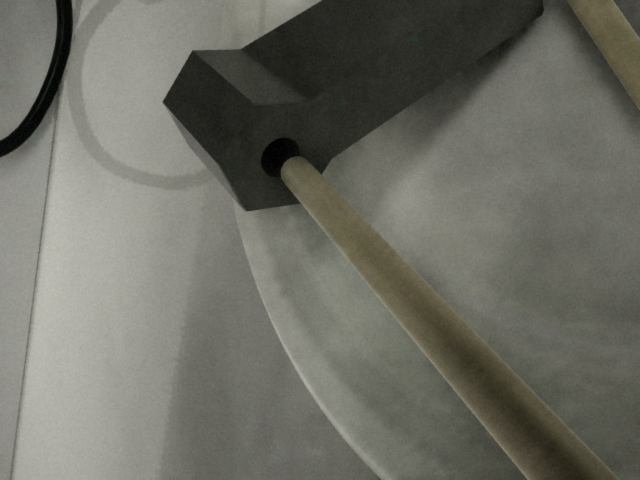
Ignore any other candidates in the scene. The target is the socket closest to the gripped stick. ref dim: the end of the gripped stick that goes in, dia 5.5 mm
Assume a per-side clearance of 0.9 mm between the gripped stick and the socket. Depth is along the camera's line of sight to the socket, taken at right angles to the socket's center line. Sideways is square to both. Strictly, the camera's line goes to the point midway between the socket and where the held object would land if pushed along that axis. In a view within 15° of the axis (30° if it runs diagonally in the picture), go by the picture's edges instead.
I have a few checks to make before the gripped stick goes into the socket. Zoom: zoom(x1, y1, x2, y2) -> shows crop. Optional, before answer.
zoom(210, 90, 390, 270)
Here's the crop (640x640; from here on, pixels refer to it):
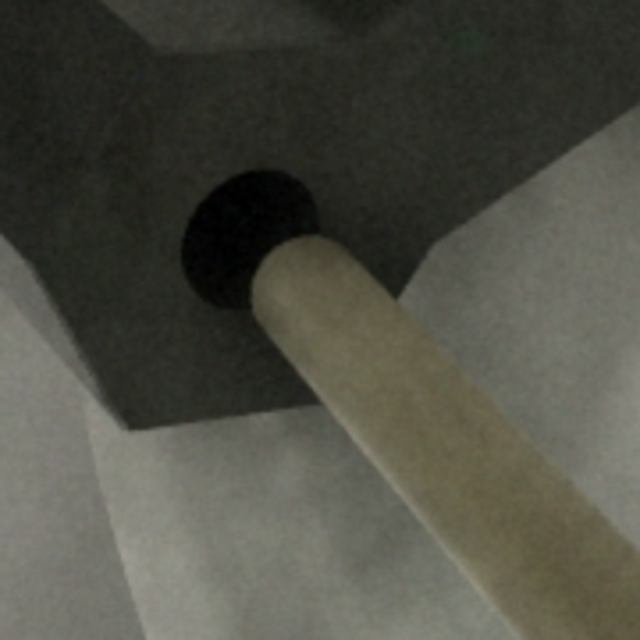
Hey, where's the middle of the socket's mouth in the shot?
x=251, y=240
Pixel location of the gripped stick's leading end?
x=302, y=286
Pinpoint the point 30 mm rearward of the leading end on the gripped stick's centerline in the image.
x=538, y=552
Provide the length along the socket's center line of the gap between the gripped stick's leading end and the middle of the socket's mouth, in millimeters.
1.2 mm
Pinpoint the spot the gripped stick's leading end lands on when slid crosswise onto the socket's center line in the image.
x=262, y=251
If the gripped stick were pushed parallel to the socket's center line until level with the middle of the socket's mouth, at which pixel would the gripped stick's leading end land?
x=290, y=275
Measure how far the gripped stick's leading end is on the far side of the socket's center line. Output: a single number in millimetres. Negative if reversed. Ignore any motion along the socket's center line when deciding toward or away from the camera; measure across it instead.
3.2
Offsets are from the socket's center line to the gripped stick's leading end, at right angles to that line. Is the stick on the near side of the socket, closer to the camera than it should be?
No
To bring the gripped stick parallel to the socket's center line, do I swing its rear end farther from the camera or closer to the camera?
Farther
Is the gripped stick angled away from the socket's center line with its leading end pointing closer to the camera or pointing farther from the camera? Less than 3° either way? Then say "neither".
Farther
